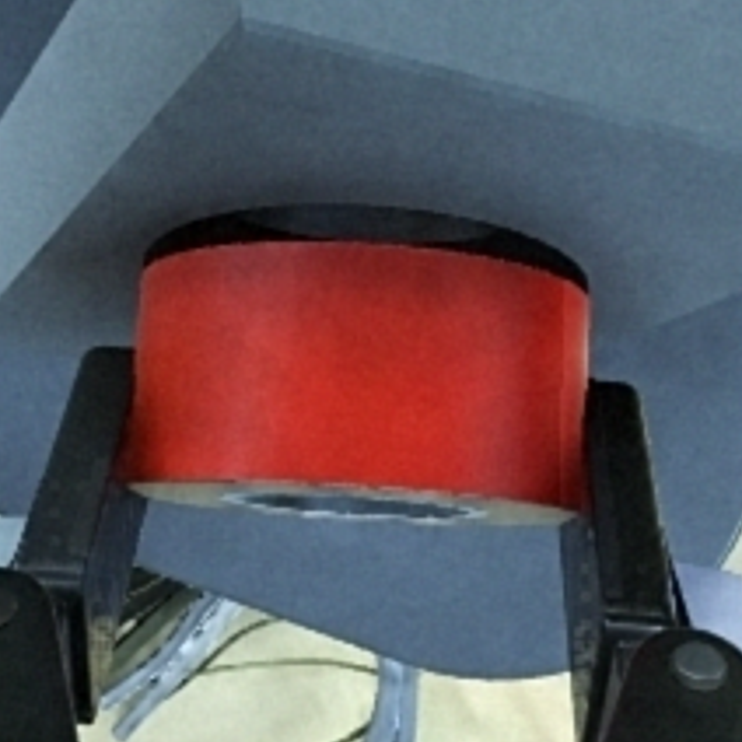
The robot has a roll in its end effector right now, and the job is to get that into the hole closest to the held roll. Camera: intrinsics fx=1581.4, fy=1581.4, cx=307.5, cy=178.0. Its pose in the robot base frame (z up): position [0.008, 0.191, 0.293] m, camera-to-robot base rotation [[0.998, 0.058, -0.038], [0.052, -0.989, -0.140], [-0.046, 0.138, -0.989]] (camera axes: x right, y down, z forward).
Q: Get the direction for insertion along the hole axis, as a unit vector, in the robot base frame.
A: [0.00, 0.87, -0.50]
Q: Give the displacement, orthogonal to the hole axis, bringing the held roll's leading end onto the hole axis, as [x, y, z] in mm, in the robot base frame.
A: [0.0, -2.6, -4.5]
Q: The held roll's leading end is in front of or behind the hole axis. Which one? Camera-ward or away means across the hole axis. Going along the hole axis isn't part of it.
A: In front
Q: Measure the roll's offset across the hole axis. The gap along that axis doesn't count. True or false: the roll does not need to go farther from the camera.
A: False
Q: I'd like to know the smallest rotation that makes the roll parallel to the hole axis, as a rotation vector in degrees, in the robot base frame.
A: [-6, 0, 0]
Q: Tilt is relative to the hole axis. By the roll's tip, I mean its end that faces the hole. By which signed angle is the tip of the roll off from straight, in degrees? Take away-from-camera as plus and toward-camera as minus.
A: -6°
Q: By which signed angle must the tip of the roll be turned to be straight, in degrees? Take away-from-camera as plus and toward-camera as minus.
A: +6°
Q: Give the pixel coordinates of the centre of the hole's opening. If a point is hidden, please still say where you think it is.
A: (364, 283)
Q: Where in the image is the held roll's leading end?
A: (364, 292)
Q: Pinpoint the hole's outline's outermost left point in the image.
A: (144, 270)
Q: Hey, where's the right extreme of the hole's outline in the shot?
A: (586, 297)
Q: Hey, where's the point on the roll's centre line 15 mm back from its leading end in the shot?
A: (356, 421)
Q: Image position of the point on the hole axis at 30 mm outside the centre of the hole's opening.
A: (349, 537)
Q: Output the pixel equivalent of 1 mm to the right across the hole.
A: 8.4
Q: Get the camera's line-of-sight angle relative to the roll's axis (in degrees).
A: 78°
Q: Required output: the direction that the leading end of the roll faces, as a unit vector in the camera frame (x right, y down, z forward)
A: [0.06, -0.96, 0.27]
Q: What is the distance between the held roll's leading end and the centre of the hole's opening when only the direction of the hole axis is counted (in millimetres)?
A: 2.7 mm
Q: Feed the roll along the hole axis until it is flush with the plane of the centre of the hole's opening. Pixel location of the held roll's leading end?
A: (365, 270)
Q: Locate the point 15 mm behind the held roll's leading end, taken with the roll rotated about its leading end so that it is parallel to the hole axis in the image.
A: (356, 419)
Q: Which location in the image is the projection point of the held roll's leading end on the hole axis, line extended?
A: (363, 305)
